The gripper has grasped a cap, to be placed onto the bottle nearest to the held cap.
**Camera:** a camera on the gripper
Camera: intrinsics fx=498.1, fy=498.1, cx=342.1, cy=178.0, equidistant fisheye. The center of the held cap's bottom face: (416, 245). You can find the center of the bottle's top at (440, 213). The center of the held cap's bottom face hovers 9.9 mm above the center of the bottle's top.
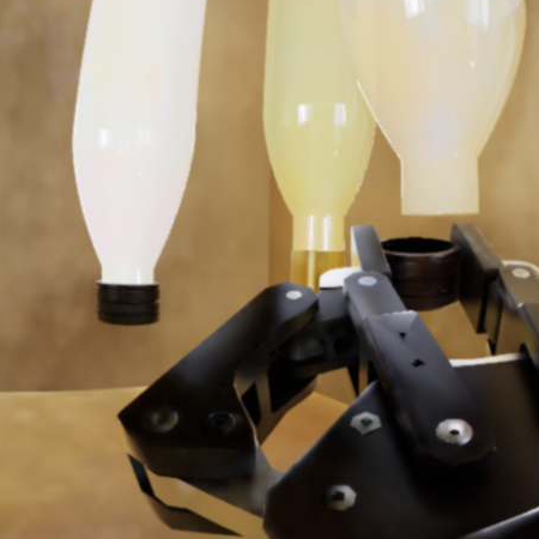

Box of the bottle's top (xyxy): [402, 211, 478, 216]
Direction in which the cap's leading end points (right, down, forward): [-0.01, -1.00, -0.08]
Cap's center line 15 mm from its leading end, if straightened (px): (416, 290)
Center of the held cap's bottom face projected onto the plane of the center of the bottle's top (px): (415, 214)
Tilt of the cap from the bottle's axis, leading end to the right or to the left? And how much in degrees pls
Right, 1°
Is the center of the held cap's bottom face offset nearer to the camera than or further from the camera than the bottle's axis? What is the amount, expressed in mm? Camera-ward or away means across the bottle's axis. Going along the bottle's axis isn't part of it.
Hard to tell from this view: somewhere between 5.0 mm nearer and 19.0 mm further. A closer look or another angle would help.
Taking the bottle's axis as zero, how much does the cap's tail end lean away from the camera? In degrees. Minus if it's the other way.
12
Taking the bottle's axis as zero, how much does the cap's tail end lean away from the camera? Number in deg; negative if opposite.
12
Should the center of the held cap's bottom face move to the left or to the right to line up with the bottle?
Right
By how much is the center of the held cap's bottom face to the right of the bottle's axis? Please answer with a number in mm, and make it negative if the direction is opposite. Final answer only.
-8.0
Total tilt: 12°
